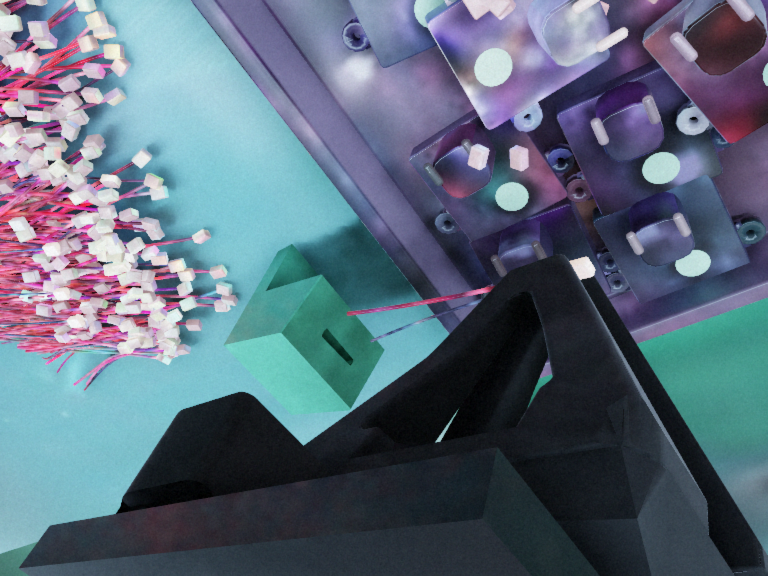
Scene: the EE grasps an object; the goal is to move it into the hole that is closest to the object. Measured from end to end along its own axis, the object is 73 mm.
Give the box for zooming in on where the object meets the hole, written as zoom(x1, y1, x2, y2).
zoom(270, 200, 520, 450)
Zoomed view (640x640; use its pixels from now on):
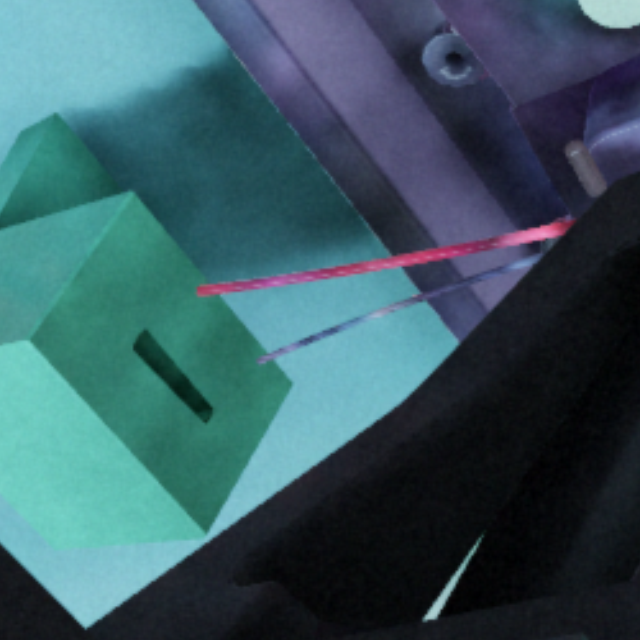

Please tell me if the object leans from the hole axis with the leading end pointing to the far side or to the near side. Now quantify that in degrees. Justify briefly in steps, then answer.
Leading end at (228, 326)
30 mm back along its center line: (435, 274)
If it were straight, that would be at (429, 285)
The difference has a component of 9.3 px to the far side
At about 6.19 px/mm, that's 9.3 / 6.19 = 1.5 mm
Its back end leans asin(1.5 / 30) = 3° that way, so its leading end points to the near side
Answer: 3° to the near side

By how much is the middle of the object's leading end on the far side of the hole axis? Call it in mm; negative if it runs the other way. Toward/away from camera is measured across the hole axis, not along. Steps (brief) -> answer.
Leading end at (228, 326), hole at (174, 378)
Gap along the axis ≈ 15.7 mm
Pushed straight in, it lands at (139, 344)
Its miss has a component of 27.7 px to the near side
Scale that way ≈ 6.22 px/mm
Offset = 27.7 / 6.22 = 4.5 mm
Answer: -4.5

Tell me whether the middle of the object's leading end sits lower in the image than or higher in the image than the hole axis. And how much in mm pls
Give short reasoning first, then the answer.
Leading end at (228, 326), hole at (174, 378)
Gap along the axis ≈ 15.7 mm
Pushed straight in, it lands at (139, 344)
Its miss has a component of 40.2 px toward the top of the picture
Scale that way ≈ 8.28 px/mm
Offset = 40.2 / 8.28 = 4.9 mm
Answer: 4.9 mm higher

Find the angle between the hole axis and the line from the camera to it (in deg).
42
